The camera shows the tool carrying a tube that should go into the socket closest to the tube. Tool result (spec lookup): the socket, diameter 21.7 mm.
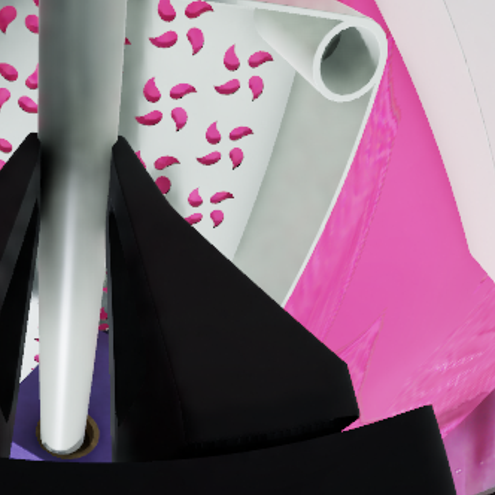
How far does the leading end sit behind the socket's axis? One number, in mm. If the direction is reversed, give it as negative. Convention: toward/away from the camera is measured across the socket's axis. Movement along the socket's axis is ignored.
-3.3

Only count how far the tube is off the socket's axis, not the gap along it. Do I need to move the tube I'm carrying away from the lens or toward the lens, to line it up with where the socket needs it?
I need to move it away from the lens.

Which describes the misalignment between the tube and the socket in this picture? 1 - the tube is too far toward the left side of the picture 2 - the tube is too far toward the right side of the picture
1

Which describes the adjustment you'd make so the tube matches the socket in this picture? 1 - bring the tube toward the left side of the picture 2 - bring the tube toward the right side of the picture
2

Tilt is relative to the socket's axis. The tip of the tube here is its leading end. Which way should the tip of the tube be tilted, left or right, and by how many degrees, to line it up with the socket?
Left, 5 degrees

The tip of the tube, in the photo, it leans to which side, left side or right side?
right

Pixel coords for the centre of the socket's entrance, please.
x=67, y=432

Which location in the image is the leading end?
x=62, y=436

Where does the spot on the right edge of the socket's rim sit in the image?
x=93, y=438

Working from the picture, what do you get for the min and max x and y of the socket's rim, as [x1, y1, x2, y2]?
[41, 411, 93, 454]

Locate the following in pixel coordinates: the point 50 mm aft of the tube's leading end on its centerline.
x=65, y=380

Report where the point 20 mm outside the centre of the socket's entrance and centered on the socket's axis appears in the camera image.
x=73, y=413

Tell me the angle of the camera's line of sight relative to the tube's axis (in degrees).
25 degrees

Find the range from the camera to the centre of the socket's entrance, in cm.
22.5 cm

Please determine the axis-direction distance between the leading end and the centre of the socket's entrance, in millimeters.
1.3 mm

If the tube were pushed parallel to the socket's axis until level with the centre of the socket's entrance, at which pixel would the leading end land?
x=62, y=438

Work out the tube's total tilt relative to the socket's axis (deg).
5 degrees

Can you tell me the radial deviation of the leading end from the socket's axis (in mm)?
3.6 mm
